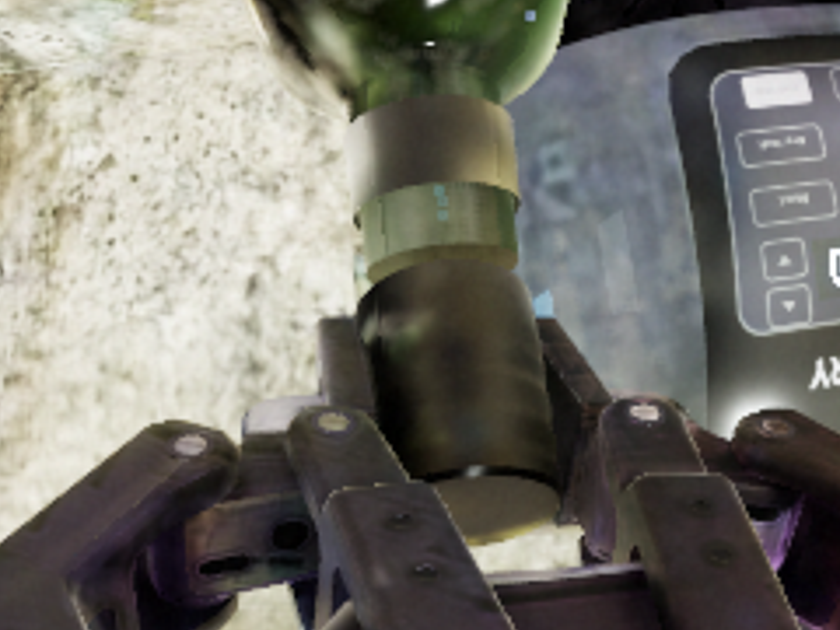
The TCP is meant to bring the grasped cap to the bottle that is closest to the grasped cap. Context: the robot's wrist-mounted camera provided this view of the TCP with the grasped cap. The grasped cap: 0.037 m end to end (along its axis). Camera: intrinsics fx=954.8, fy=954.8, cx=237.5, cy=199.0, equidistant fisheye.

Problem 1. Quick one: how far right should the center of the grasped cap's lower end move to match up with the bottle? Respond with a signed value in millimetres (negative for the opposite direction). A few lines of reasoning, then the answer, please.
Leading end at (443, 314), bottle at (442, 269)
Gap along the axis ≈ 8.8 mm
Pushed straight on, it lands at (438, 265)
Its miss has a component of 3.2 px left
Scale that way ≈ 5.68 px/mm
Offset = 3.2 / 5.68 = 0.6 mm
Answer: +0.6

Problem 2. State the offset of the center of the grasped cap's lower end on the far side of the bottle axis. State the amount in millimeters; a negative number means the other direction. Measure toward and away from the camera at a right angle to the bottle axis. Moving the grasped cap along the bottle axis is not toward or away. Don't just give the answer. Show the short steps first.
Leading end at (443, 314), bottle at (442, 269)
Gap along the axis ≈ 8.8 mm
Pushed straight on, it lands at (438, 265)
Its miss has a component of 3.9 px to the near side
Scale that way ≈ 1.68 px/mm
Offset = 3.9 / 1.68 = 2.3 mm
Answer: -2.3

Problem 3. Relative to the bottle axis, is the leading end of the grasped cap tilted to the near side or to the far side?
far side

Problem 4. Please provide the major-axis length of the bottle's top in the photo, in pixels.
156

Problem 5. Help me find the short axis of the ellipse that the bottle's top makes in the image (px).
46

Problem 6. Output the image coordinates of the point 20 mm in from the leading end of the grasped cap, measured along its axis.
(455, 416)

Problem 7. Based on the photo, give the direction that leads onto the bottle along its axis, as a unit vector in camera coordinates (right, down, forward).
[-0.02, -0.93, 0.37]

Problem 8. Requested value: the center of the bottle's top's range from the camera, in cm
17.0 cm

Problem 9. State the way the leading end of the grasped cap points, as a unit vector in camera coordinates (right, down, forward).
[0.03, -0.75, 0.67]

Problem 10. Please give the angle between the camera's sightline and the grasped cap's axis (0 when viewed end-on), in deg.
56

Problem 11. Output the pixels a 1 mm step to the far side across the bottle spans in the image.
1.7
